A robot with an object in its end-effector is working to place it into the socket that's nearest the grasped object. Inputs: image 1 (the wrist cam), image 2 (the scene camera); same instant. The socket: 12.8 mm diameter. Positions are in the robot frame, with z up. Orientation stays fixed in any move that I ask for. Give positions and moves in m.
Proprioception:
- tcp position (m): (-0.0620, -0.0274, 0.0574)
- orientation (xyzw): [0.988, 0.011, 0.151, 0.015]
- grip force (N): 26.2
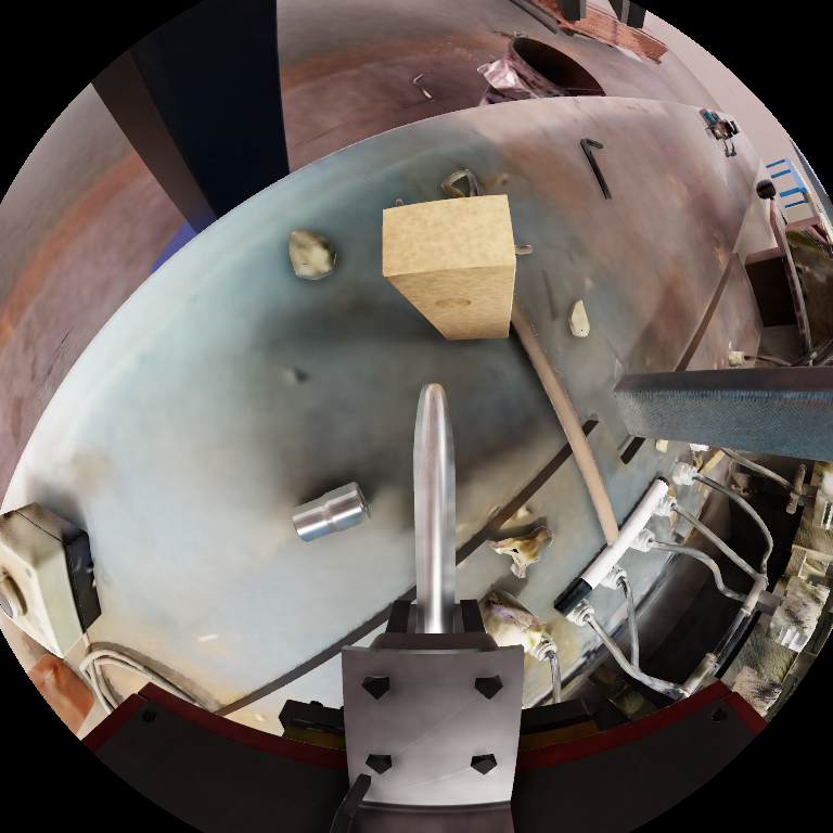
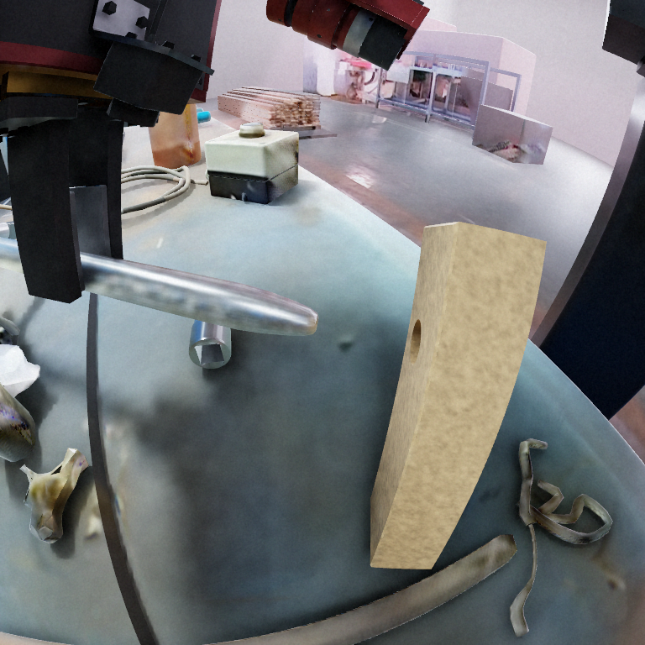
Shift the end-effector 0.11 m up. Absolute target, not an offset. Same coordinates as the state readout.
(-0.0620, -0.0274, 0.1674)
